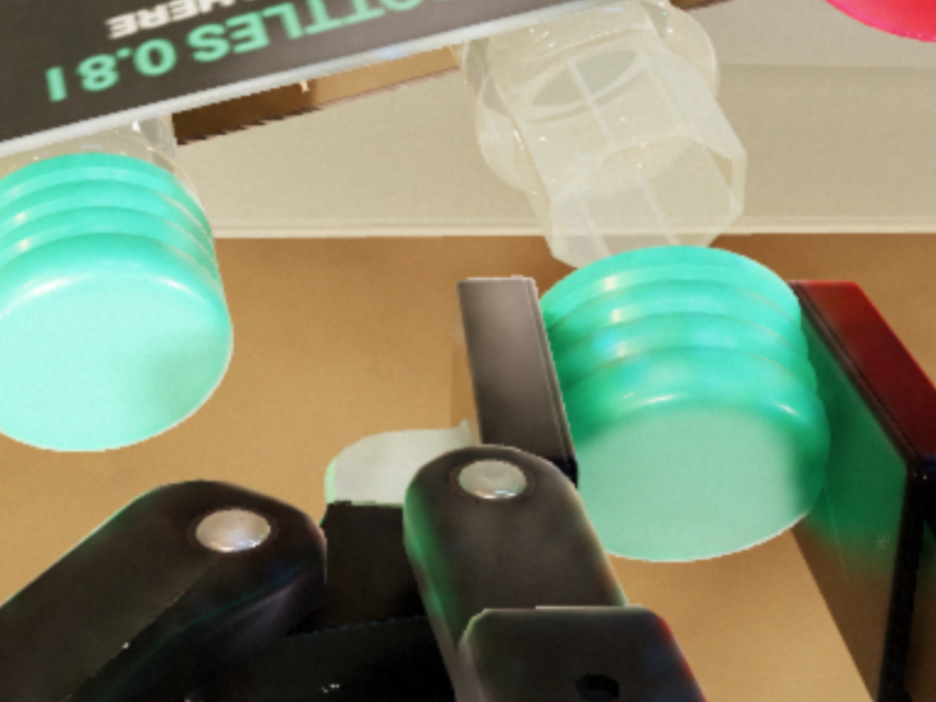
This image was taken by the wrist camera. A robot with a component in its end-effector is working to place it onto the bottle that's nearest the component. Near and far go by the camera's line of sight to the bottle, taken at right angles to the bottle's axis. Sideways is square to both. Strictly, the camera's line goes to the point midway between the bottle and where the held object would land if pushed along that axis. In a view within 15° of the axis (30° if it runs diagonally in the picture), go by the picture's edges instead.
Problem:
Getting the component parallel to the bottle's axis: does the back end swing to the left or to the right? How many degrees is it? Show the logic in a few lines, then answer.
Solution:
Leading end at [658, 333]
10 mm back along its center line: [674, 422]
If it were straight, that would be at [697, 416]
The difference has a component of 23.9 px to the left
At about 11.46 px/mm, that's 23.9 / 11.46 = 2.1 mm
Its back end leans asin(2.1 / 10) = 12° that way, so its leading end points to the right
Final answer: right, 12°
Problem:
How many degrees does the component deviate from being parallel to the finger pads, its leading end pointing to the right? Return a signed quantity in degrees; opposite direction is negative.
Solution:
-1
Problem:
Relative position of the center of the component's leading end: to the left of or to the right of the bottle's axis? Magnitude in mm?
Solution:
left, 4.4 mm
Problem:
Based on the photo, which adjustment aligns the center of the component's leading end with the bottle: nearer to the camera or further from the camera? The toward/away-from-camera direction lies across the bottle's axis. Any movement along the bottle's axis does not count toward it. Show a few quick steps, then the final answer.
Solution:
Leading end at [658, 333], bottle at [648, 205]
Gap along the axis ≈ 12.2 mm
Pushed straight on, it lands at [615, 242]
Its miss has a component of 19.4 px further from the camera
Scale that way ≈ 6.89 px/mm
Offset = 19.4 / 6.89 = 2.8 mm
Final answer: nearer
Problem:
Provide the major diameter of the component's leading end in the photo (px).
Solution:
287 px
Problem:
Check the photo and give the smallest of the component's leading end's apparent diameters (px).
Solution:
178 px
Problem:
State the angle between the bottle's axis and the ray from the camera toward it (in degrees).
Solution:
49°
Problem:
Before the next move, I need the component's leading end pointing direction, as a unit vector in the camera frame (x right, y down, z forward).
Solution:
[0.01, -0.70, 0.72]
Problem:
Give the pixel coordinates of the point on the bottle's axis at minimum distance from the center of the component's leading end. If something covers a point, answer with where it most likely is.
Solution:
[694, 296]
